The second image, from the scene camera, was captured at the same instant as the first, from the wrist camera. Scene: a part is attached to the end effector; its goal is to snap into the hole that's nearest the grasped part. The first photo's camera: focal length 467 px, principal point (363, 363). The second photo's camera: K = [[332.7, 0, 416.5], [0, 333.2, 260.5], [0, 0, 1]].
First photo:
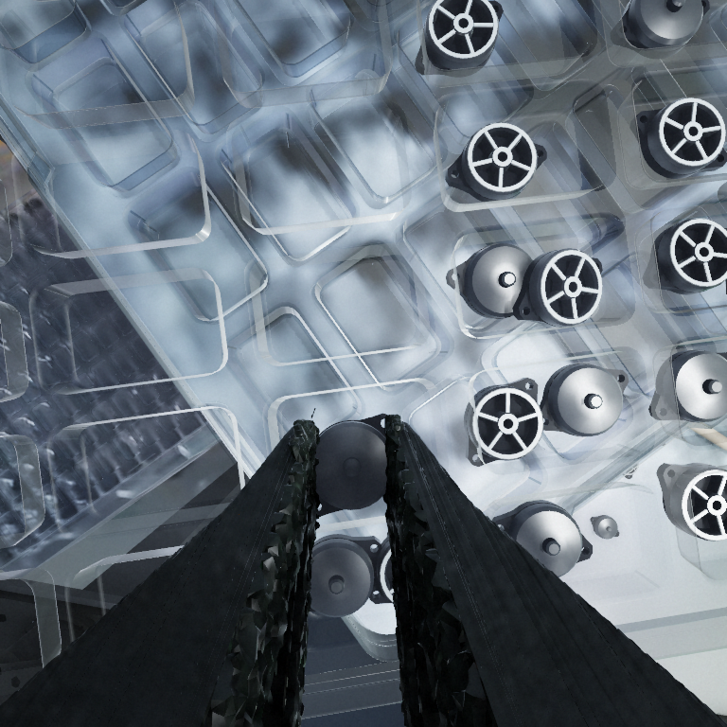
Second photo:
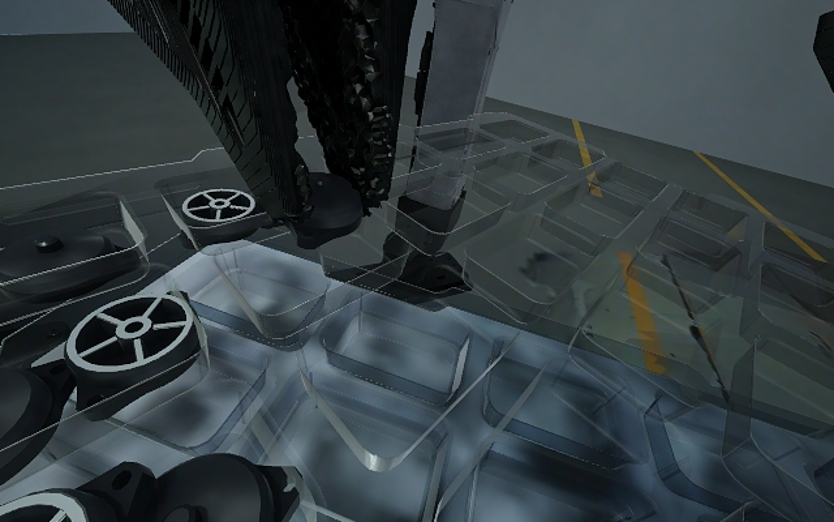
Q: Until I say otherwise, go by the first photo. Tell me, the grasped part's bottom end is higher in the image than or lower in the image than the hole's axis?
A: Lower

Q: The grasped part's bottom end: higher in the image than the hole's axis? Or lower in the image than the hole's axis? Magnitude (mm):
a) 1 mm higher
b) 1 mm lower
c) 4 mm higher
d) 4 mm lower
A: d

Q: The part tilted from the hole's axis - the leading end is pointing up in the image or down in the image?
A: Down

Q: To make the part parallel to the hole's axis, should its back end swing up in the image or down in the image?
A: Down

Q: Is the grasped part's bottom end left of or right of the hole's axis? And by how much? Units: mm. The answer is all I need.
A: 2 mm left

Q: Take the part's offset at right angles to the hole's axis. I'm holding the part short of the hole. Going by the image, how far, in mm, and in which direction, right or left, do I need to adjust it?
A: 2 mm, right

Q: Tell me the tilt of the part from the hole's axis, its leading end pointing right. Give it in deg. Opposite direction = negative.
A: 0
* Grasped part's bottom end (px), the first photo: (351, 463)
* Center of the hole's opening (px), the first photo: (358, 441)
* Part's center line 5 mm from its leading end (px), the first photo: (351, 465)
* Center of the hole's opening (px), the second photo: (321, 245)
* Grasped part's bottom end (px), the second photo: (321, 212)
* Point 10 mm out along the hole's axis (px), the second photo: (321, 209)
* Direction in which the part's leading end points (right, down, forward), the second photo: [-0.22, 0.72, 0.66]
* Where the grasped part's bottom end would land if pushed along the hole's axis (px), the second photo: (321, 235)
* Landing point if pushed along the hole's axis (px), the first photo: (350, 457)

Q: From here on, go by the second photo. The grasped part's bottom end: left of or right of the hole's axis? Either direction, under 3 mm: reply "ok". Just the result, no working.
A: ok
